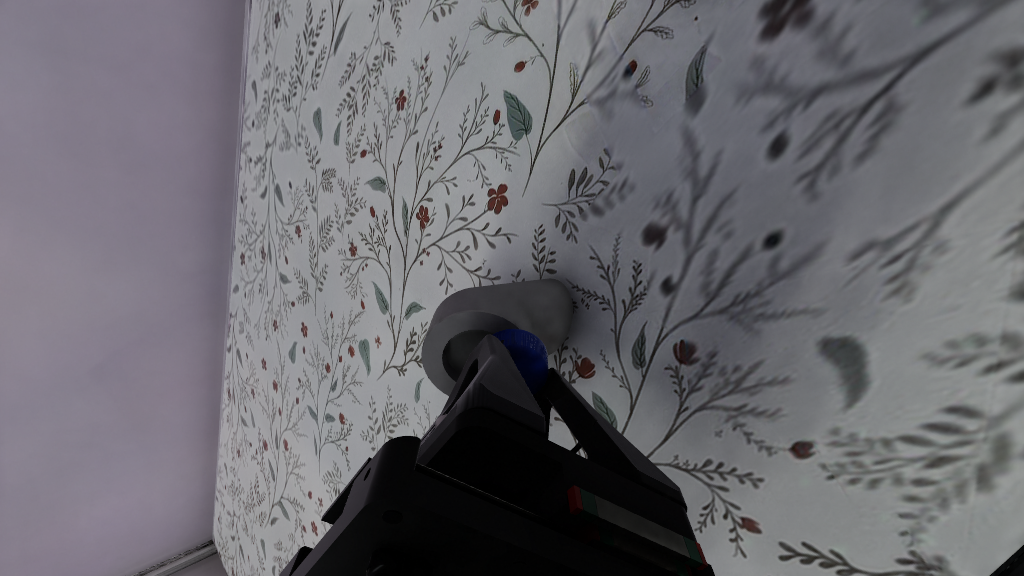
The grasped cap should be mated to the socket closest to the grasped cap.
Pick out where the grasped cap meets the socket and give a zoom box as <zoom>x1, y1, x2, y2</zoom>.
<zoom>410, 210, 670, 470</zoom>
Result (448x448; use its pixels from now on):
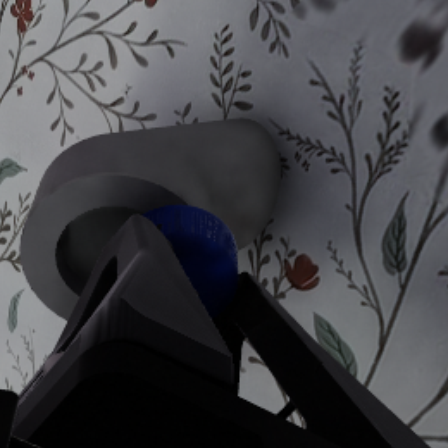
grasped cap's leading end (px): (178, 253)
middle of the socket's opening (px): (116, 259)
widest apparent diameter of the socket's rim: 123 px
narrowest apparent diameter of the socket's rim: 101 px
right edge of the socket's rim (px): (177, 264)
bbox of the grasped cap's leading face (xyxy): [119, 204, 236, 298]
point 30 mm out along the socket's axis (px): (105, 337)
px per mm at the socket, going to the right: 3.8
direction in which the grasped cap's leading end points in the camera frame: [0.00, -0.48, 0.87]
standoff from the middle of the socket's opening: 0.18 cm
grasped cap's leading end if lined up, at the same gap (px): (116, 263)
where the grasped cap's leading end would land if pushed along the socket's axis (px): (178, 249)
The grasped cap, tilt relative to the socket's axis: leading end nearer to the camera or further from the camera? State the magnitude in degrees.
4° nearer
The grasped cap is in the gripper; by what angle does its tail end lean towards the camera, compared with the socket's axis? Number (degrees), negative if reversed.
-4
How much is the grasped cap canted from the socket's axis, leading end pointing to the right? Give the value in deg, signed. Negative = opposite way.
-1
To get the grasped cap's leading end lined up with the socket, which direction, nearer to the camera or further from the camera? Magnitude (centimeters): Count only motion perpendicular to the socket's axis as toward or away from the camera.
0.47 cm further
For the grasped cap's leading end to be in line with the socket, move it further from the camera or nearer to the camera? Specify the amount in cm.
0.47 cm further
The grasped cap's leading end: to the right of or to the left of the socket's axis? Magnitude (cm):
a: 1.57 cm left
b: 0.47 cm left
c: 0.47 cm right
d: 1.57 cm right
d
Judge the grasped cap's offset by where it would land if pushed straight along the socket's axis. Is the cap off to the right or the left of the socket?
It's off to the right.
